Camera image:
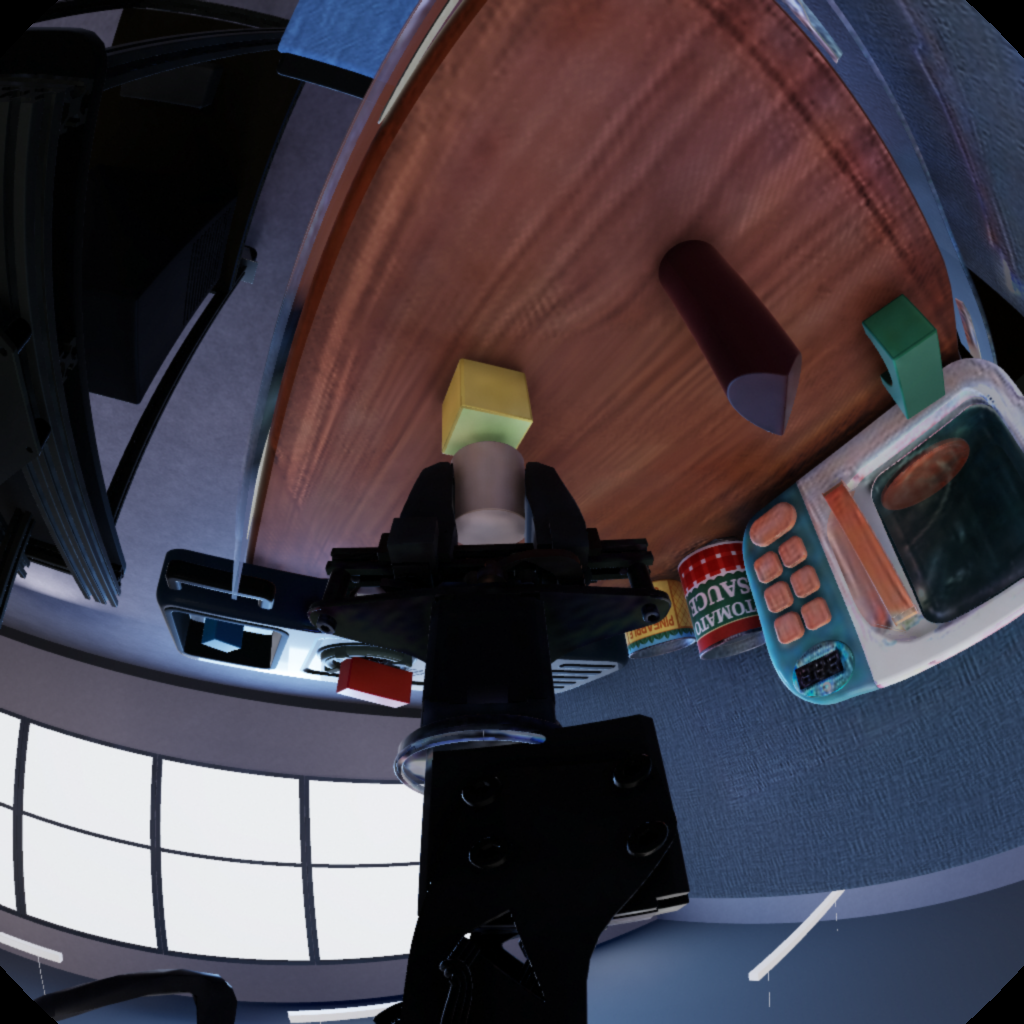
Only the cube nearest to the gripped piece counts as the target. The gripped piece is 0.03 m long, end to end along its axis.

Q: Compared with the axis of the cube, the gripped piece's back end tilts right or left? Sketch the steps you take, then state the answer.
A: Leading end at x=487, y=464
30 mm back along its center line: x=489, y=530
If it were straight, that would be at x=492, y=529
The difference has a component of 2.9 px left
At about 2.79 px/mm, that's 2.9 / 2.79 = 1.0 mm
Its back end leans asin(1.0 / 30) = 2° that way, so its leading end points right
Answer: Left
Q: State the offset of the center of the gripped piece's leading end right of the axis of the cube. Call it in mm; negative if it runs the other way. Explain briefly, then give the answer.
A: Leading end at x=487, y=464, cube at x=486, y=438
Gap along the axis ≈ 10.7 mm
Pushed straight on, it lands at x=485, y=444
Its miss has a component of 0.7 px left
Scale that way ≈ 2.47 px/mm
Offset = 0.7 / 2.47 = 0.3 mm
Answer: -0.3
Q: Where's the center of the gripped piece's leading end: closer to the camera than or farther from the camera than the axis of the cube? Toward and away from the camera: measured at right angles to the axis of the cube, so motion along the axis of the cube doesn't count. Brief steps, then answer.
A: Leading end at x=487, y=464, cube at x=486, y=438
Gap along the axis ≈ 10.7 mm
Pushed straight on, it lands at x=485, y=444
Its miss has a component of 6.1 px farther from the camera
Scale that way ≈ 1.64 px/mm
Offset = 6.1 / 1.64 = 3.7 mm
Answer: Farther
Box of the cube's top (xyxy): [440, 405, 534, 466]
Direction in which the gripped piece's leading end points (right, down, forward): [-0.05, -0.85, 0.53]
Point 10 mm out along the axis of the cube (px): x=487, y=457
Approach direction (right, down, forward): [-0.09, -0.83, 0.55]
